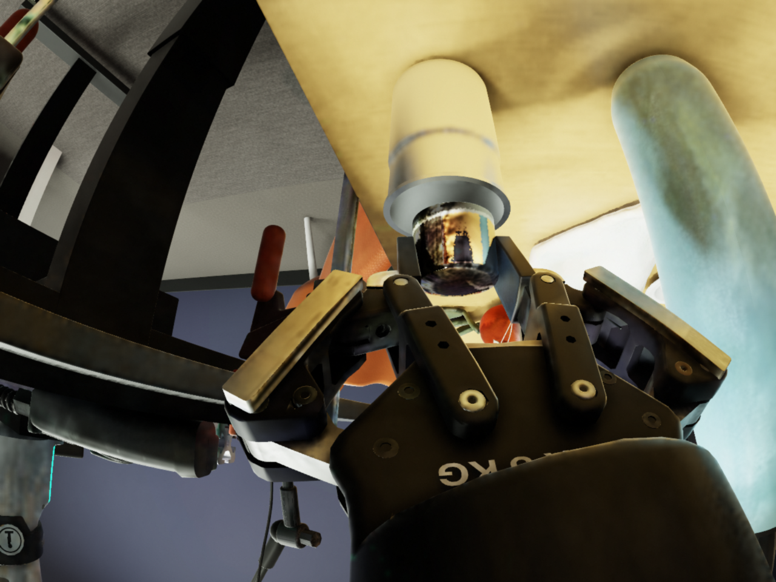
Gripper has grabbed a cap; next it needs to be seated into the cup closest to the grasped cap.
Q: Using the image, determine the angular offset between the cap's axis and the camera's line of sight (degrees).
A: 60
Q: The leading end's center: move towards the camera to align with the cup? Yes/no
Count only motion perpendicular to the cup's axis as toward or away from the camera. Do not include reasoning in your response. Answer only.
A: Yes
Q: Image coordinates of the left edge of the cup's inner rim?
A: (390, 214)
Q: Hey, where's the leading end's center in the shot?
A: (453, 222)
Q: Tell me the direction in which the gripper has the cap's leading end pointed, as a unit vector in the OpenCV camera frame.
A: [0.02, -0.94, 0.34]
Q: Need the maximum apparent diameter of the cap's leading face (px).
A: 81
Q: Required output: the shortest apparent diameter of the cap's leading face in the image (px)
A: 41
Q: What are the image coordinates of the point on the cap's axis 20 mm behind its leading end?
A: (455, 261)
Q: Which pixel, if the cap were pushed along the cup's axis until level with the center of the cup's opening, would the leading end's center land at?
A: (452, 217)
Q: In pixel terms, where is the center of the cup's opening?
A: (446, 212)
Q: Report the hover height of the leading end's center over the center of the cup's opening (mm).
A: 3
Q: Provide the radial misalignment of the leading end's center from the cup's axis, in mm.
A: 5
